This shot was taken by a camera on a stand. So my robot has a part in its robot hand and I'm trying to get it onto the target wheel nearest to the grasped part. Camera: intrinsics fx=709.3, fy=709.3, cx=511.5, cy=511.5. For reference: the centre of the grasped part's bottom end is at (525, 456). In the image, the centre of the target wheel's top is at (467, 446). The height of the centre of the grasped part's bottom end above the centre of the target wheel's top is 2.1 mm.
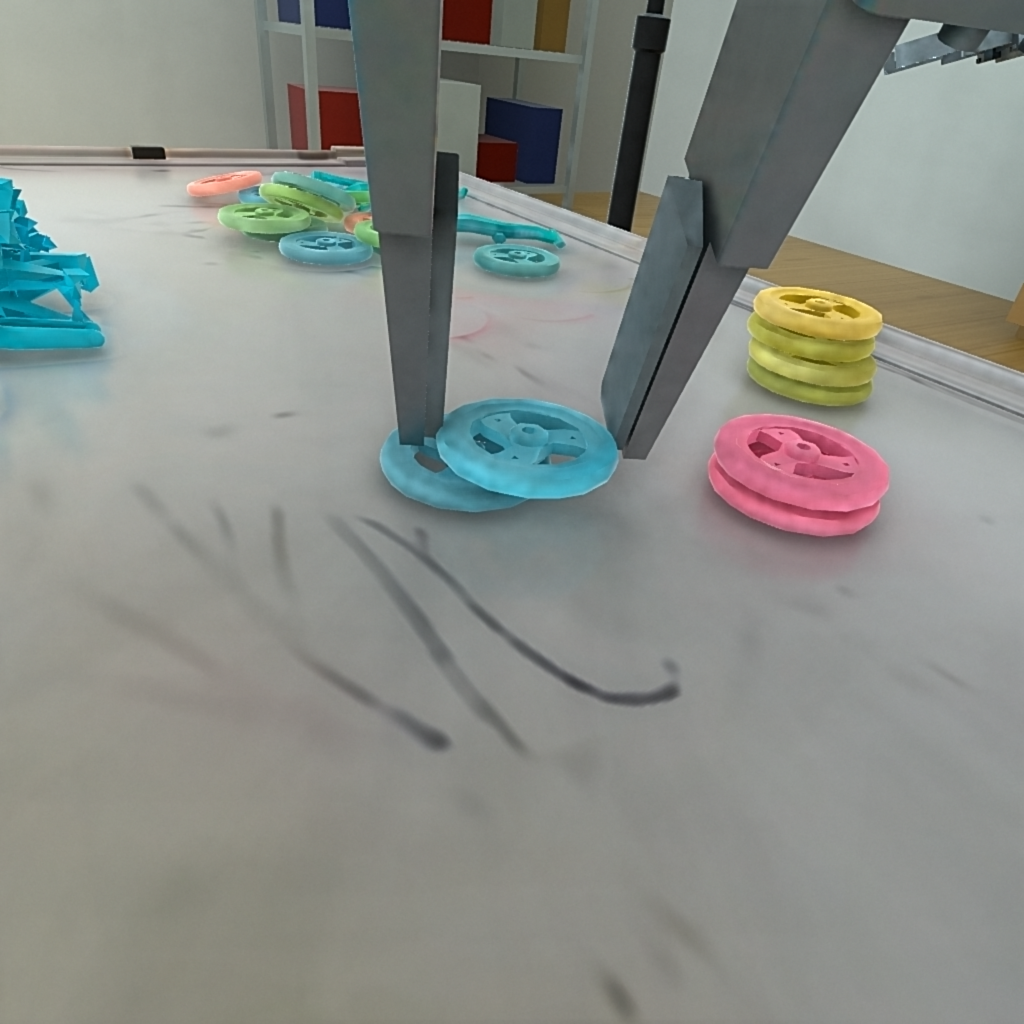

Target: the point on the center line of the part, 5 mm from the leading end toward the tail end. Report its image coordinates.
(529, 430)
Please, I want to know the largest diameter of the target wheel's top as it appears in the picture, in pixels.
168 px
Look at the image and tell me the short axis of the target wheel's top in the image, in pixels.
80 px
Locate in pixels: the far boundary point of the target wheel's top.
(473, 409)
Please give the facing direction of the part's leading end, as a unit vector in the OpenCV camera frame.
[-0.11, 0.84, 0.53]
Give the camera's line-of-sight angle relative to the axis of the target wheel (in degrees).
62°
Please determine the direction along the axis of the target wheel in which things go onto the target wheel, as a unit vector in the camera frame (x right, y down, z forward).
[-0.09, 0.83, 0.55]
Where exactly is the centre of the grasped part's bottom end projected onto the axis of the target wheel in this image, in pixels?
(468, 435)
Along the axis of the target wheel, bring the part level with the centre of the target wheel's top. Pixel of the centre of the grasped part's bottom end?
(524, 467)
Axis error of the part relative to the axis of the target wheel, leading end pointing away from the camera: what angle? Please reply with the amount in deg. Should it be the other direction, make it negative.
-1
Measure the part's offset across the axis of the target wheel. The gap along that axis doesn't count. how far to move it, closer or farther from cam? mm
farther, 6 mm
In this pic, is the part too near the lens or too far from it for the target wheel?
Too near
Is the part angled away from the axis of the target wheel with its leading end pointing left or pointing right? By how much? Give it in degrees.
left, 1°
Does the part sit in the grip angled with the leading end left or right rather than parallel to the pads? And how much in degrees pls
0°
